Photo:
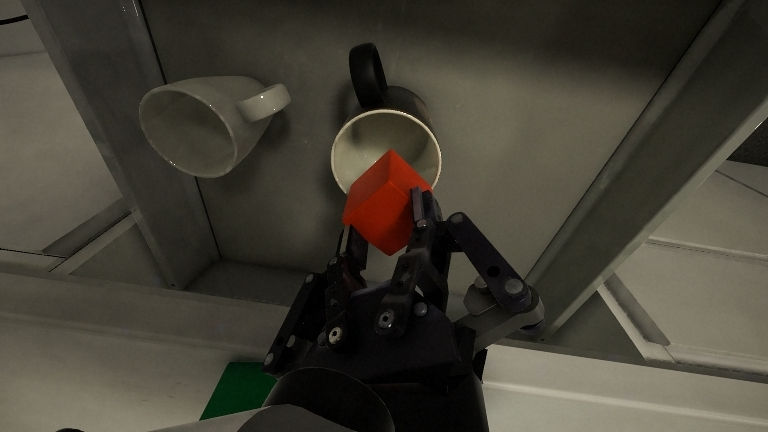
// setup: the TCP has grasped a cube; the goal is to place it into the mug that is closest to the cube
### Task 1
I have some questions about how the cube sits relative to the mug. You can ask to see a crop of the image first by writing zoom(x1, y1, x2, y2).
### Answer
zoom(260, 80, 500, 320)
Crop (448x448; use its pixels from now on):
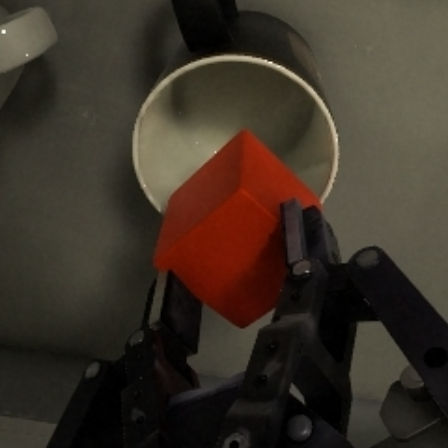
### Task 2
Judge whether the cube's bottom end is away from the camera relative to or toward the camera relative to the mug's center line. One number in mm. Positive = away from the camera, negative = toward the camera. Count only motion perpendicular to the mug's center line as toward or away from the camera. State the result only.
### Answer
16
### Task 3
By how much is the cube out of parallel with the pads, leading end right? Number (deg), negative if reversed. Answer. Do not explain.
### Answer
0
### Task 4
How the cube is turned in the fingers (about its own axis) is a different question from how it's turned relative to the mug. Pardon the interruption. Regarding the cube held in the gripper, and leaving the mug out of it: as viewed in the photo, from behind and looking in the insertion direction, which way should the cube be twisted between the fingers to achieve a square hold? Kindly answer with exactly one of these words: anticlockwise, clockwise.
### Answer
clockwise
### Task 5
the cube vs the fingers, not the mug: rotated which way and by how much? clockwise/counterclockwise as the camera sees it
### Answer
counterclockwise, 14°
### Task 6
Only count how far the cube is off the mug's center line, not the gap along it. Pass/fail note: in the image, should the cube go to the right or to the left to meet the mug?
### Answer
To the left
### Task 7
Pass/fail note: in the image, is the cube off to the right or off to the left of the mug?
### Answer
Off to the right
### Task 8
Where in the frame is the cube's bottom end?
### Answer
(244, 198)
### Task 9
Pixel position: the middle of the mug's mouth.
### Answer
(233, 161)
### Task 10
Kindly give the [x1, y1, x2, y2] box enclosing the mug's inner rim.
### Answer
[137, 61, 333, 241]
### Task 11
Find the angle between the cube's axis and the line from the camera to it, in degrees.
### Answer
32°
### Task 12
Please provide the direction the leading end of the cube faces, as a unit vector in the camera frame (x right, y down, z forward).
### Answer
[0.04, -0.62, 0.79]
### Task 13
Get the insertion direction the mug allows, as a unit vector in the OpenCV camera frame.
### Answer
[0.07, -0.59, 0.80]
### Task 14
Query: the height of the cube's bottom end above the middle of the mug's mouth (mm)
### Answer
2 mm
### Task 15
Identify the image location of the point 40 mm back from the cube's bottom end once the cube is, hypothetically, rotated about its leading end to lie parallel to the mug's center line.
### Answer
(240, 249)
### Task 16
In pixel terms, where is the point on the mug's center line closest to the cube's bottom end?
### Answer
(233, 163)
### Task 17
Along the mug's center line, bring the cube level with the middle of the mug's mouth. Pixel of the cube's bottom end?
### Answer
(245, 196)
